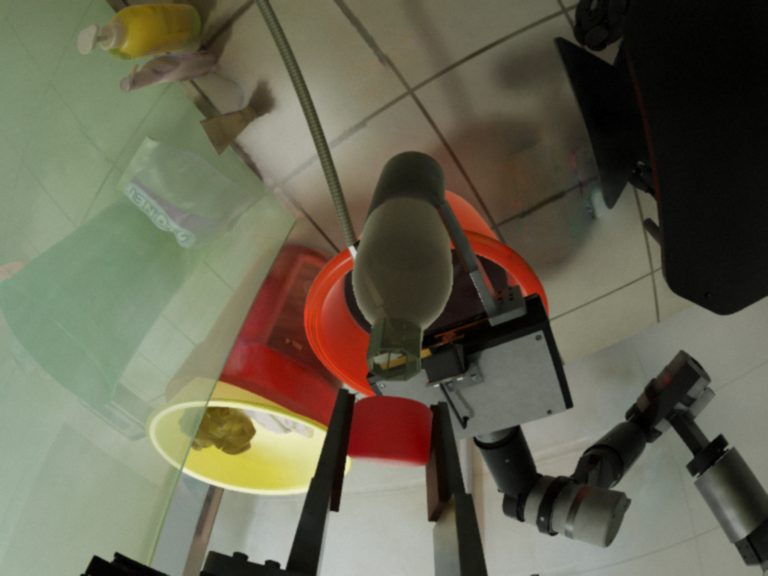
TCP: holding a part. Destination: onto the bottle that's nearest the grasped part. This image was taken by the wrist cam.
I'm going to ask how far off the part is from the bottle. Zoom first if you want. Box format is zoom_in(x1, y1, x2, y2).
zoom_in(270, 280, 480, 490)
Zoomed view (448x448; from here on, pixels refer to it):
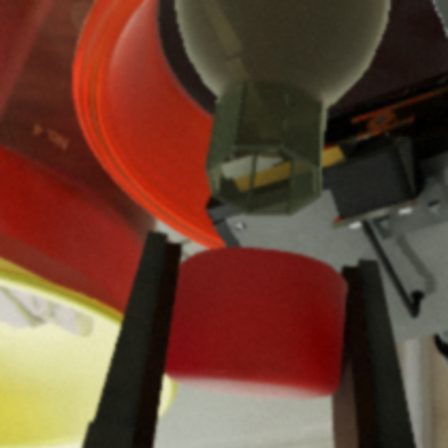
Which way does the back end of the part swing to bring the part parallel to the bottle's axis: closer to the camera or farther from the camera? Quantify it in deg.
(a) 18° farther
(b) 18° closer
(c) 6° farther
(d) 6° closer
b
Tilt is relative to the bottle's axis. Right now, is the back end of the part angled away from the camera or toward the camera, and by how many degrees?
Away from the camera, 18 degrees
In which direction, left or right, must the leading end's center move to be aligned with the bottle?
left
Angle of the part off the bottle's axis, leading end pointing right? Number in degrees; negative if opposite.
1
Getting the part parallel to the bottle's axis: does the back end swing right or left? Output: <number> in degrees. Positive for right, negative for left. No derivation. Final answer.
1
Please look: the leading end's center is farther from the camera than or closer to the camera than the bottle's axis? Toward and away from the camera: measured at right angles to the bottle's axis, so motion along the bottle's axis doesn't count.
closer
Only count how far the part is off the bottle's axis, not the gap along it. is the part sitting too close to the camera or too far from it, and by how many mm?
too close to the camera, 7.3 mm
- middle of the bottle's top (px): (263, 183)
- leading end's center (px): (262, 269)
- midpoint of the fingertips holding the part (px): (257, 281)
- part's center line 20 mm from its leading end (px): (251, 374)
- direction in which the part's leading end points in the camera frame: [0.11, -0.83, 0.55]
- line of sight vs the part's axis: 75°
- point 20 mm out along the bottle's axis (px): (256, 260)
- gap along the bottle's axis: 26.7 mm
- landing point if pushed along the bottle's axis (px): (272, 161)
